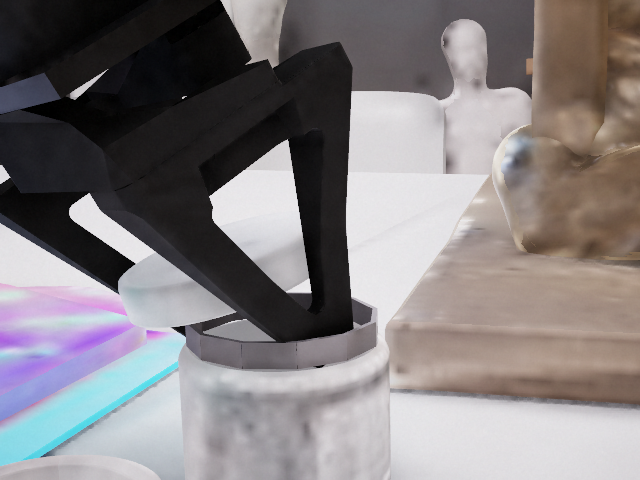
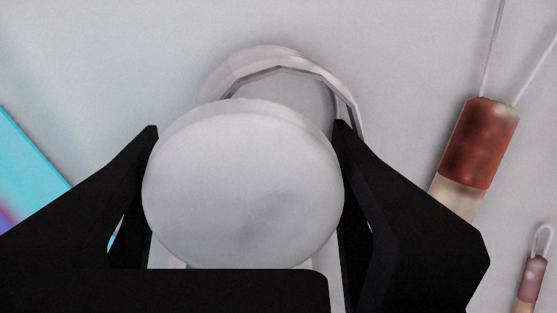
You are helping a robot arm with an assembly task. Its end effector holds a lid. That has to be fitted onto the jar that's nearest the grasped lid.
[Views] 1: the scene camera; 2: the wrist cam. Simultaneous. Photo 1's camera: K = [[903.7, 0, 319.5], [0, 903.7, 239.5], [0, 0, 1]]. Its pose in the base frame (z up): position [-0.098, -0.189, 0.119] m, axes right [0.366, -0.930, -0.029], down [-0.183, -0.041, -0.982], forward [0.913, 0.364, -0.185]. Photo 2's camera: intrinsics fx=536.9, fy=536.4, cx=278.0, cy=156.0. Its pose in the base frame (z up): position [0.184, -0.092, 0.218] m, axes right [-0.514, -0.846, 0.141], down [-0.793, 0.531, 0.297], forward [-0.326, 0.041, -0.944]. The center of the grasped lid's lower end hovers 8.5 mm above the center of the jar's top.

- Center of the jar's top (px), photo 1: (282, 314)
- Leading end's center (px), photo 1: (230, 281)
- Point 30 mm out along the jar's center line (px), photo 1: (278, 209)
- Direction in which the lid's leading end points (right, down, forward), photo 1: [0.29, 0.93, 0.24]
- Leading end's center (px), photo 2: (244, 185)
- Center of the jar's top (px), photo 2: (284, 151)
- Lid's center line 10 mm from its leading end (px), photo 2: (243, 204)
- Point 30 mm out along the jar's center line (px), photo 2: (301, 182)
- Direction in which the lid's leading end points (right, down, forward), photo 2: [-0.03, -0.53, 0.85]
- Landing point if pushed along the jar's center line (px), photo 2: (242, 176)
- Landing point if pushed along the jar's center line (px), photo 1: (232, 310)
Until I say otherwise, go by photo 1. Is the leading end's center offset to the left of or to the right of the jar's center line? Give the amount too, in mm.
Left, 14.3 mm
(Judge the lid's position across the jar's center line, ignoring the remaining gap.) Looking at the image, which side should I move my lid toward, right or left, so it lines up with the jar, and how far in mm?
Right, 14.3 mm
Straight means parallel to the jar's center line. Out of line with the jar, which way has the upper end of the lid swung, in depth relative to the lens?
Toward the lens
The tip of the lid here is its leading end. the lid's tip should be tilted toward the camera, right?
yes
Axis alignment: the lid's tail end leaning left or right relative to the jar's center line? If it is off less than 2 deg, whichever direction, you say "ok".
Left
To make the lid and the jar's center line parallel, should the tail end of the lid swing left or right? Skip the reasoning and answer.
Right
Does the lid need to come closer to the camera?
Yes.
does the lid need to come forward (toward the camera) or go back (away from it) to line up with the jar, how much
forward, 7.5 mm
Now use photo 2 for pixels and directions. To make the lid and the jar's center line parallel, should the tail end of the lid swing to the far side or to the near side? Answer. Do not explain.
Near side
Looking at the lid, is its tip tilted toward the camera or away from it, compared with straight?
toward
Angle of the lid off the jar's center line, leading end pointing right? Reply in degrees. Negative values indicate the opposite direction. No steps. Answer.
10
